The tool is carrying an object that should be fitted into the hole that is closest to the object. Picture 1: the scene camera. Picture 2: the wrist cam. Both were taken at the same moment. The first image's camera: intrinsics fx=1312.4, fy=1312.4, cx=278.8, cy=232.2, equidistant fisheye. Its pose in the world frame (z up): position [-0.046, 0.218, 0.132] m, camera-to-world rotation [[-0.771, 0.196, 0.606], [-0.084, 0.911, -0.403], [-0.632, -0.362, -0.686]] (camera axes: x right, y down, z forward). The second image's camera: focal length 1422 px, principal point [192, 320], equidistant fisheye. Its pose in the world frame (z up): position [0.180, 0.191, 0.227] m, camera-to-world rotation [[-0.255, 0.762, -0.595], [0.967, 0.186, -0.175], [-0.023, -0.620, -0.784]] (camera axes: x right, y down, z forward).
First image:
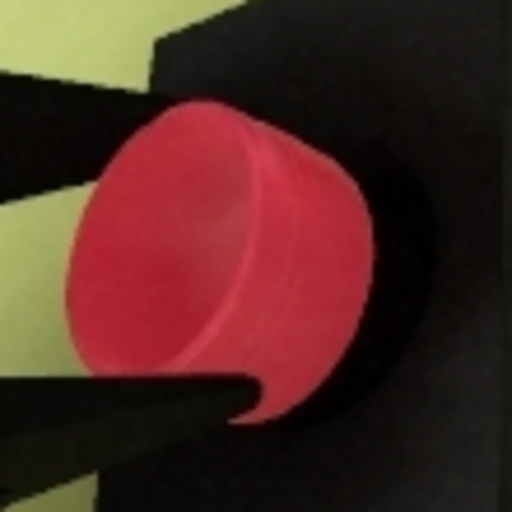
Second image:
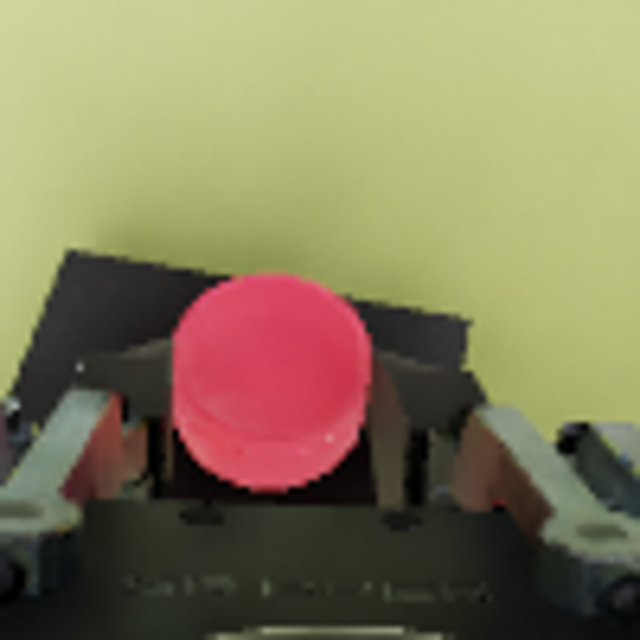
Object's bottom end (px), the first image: [276, 290]
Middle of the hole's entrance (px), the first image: [305, 280]
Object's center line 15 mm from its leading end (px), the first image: [177, 249]
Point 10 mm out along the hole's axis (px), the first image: [248, 249]
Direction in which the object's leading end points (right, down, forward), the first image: [0.70, 0.32, 0.64]
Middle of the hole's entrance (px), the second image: [264, 399]
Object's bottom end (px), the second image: [268, 409]
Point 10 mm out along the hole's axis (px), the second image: [266, 364]
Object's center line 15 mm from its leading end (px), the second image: [271, 363]
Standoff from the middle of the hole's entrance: 1.4 mm
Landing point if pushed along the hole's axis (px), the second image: [268, 414]
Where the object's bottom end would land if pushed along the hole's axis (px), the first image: [284, 294]

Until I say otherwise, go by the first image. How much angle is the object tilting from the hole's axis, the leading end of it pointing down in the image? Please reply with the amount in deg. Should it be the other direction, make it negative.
-4.0

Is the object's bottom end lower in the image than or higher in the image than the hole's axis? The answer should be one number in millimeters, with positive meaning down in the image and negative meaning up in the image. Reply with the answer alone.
2.6

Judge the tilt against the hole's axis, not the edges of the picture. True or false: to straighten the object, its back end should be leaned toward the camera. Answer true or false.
true

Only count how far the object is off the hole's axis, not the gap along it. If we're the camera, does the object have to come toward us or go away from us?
toward us

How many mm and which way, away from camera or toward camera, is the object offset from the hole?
1.9 mm away from the camera.

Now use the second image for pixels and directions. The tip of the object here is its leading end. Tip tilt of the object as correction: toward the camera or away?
As correction, the tip should be tilted 5.2° toward the camera.

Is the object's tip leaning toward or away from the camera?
It's leaning away from the camera.
